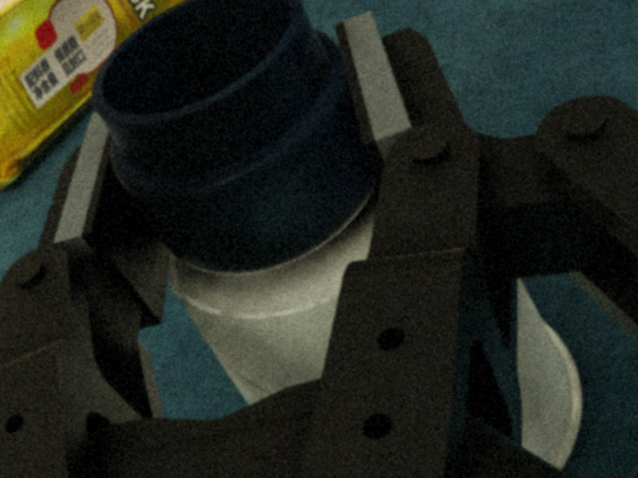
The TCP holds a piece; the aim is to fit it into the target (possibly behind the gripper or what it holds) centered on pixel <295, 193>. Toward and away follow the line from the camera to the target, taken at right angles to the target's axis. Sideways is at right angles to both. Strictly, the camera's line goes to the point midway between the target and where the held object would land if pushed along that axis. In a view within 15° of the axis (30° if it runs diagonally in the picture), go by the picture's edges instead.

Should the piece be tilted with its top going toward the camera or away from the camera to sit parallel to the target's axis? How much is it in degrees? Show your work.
Lower end at [271, 186]
30 mm back along its center line: [196, 50]
If it were straight, that would be at [191, 51]
The difference has a component of 1.6 px toward the camera
At about 2.74 px/mm, that's 1.6 / 2.74 = 0.6 mm
Its top leans asin(0.6 / 30) = 1° that way, so its lower end points away from the camera
So: 1° away

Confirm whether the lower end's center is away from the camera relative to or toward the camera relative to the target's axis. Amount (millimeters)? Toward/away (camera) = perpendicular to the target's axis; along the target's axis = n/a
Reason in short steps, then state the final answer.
Lower end at [271, 186], target at [295, 193]
Gap along the axis ≈ 1.9 mm
Pushed straight in, it lands at [275, 194]
Its miss has a component of 9.1 px away from the camera
Scale that way ≈ 3.5 px/mm
Offset = 9.1 / 3.5 = 2.6 mm
So: 2.6 mm away

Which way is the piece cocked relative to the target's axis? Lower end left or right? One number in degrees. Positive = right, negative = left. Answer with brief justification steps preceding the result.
Lower end at [271, 186]
30 mm back along its center line: [196, 50]
If it were straight, that would be at [191, 51]
The difference has a component of 4.0 px right
At about 6.47 px/mm, that's 4.0 / 6.47 = 0.6 mm
Its top leans asin(0.6 / 30) = 1° that way, so its lower end points left
So: -1
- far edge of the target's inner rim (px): [254, 125]
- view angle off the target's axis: 52°
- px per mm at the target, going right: 5.8
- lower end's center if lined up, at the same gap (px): [291, 185]
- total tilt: 2°
